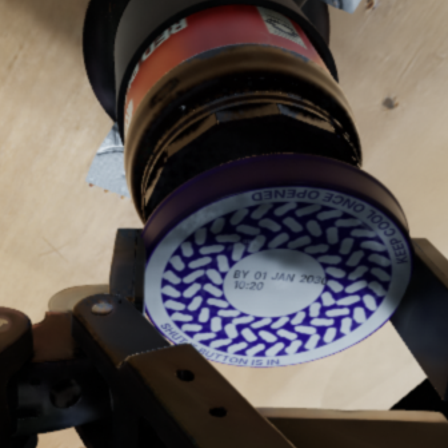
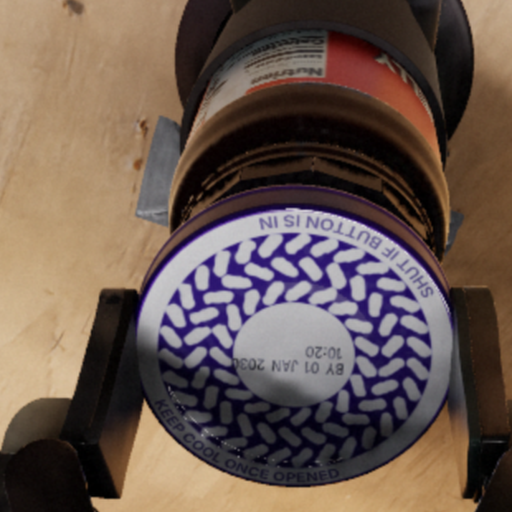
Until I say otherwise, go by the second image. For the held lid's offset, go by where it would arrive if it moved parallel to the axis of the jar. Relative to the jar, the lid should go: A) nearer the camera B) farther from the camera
B
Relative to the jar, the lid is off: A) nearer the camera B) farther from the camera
A
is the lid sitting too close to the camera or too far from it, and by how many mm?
too close to the camera, 1 mm
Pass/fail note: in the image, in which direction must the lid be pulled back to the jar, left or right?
Right
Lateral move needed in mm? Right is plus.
1 mm
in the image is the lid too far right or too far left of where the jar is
too far left
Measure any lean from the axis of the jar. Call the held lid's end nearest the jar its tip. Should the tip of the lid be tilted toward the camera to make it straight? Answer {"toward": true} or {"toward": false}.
{"toward": true}
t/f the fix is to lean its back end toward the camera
false
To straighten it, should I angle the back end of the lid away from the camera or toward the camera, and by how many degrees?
Away from the camera, 9 degrees
